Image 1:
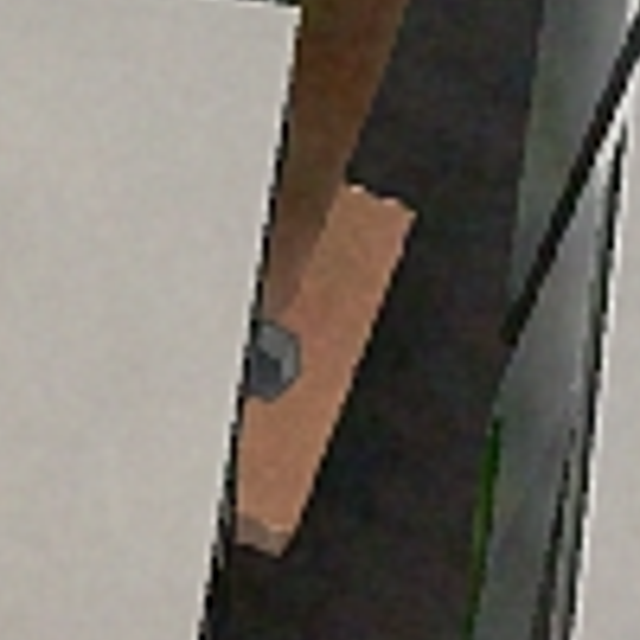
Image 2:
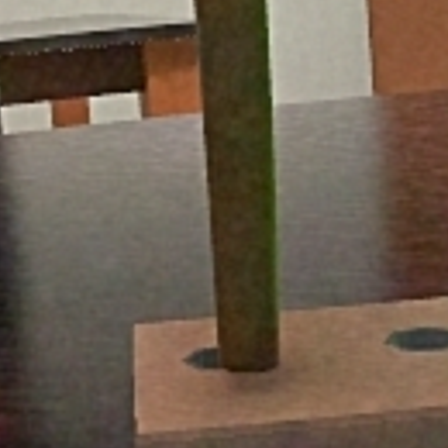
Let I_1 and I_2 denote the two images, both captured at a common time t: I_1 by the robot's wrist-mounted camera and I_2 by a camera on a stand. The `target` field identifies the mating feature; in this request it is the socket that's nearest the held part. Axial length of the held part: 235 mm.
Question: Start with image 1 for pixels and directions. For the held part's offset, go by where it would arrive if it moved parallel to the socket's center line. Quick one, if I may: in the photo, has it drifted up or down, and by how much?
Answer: Up, 5.1 mm
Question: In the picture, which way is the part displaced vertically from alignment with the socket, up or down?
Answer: Up
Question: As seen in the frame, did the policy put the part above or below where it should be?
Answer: Above
